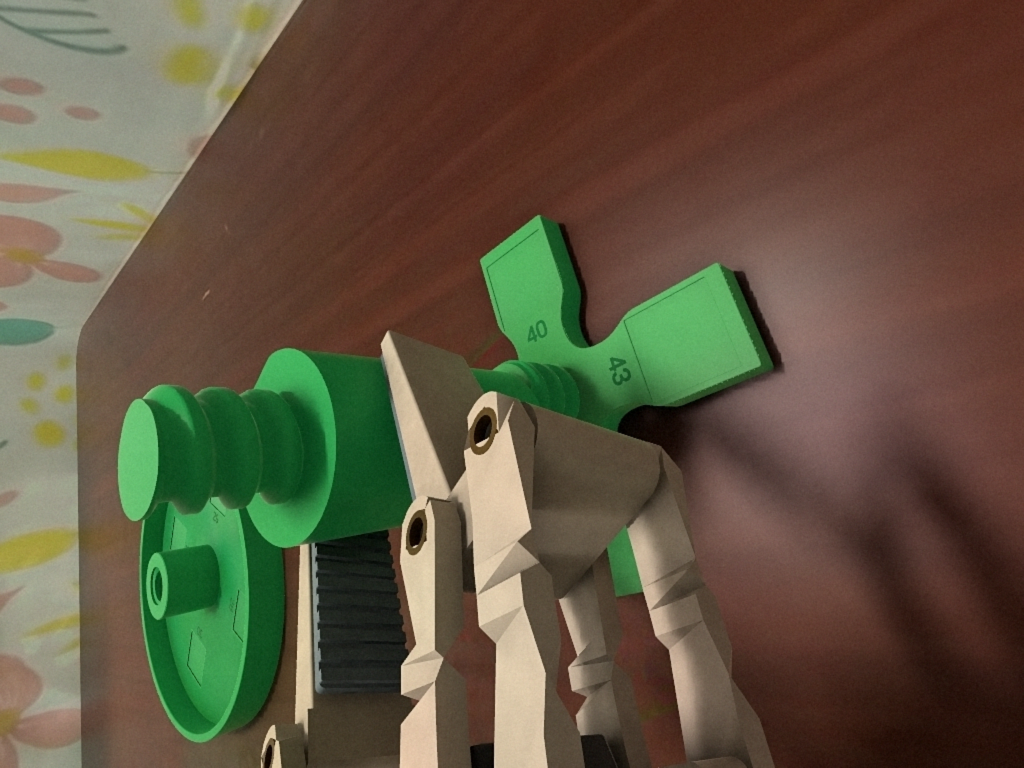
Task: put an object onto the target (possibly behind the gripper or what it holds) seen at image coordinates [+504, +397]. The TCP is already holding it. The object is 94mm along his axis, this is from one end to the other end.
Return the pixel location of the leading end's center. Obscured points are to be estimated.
(492, 439)

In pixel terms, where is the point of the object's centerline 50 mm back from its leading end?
(350, 444)

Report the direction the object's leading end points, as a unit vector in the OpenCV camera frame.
[0.64, 0.05, 0.76]

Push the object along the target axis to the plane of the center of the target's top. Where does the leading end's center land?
(498, 438)

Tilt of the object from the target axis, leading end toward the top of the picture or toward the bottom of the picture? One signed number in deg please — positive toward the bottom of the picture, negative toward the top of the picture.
0.4

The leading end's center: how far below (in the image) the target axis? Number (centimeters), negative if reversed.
1.26

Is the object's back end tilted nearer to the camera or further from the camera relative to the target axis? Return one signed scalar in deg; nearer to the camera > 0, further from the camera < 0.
1.0

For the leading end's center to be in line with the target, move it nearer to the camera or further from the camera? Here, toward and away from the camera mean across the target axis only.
nearer

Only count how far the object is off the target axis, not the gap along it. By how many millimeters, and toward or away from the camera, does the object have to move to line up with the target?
2.6 mm toward the camera.
